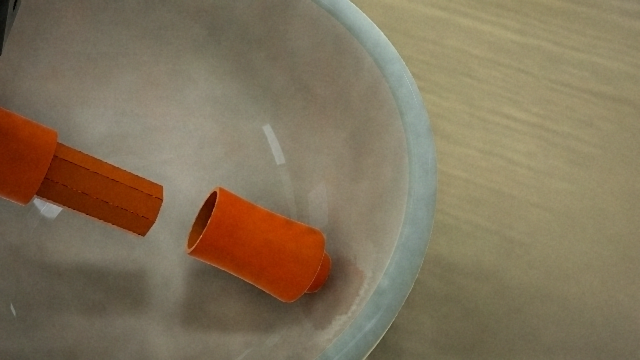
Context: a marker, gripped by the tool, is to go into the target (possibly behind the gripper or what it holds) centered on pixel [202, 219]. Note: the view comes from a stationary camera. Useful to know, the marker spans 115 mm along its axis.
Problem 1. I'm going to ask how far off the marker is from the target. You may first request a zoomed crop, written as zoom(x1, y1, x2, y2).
zoom(0, 70, 290, 360)
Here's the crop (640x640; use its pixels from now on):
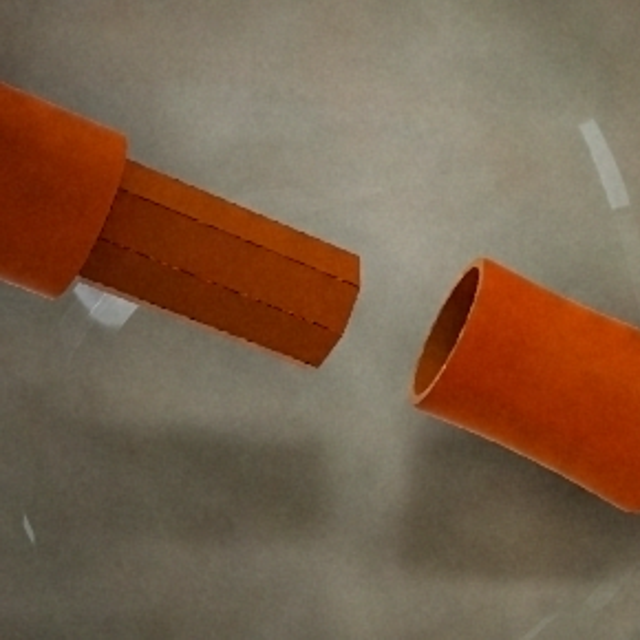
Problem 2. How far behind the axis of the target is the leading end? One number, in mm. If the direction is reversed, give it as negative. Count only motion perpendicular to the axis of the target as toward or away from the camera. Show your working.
Leading end at [330, 312], target at [446, 330]
Gap along the axis ≈ 11.2 mm
Pushed straight in, it lands at [426, 355]
Its miss has a component of 7.4 px away from the viewer
Scale that way ≈ 1.81 px/mm
Offset = 7.4 / 1.81 = 4.1 mm
Answer: 4.1
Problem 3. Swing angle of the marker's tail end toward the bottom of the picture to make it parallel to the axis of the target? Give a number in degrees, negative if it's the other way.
-3
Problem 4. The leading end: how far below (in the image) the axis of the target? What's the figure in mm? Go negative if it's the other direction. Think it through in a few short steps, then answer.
Leading end at [330, 312], target at [446, 330]
Gap along the axis ≈ 11.2 mm
Pushed straight in, it lands at [426, 355]
Its miss has a component of 31.0 px toward the bottom of the picture
Scale that way ≈ 9.44 px/mm
Offset = 31.0 / 9.44 = 3.3 mm
Answer: 3.3
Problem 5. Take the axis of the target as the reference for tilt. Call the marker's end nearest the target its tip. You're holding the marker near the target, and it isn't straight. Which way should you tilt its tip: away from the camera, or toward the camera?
toward
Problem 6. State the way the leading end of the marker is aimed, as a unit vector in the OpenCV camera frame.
[0.80, 0.37, 0.46]
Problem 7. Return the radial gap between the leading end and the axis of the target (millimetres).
5.2 mm
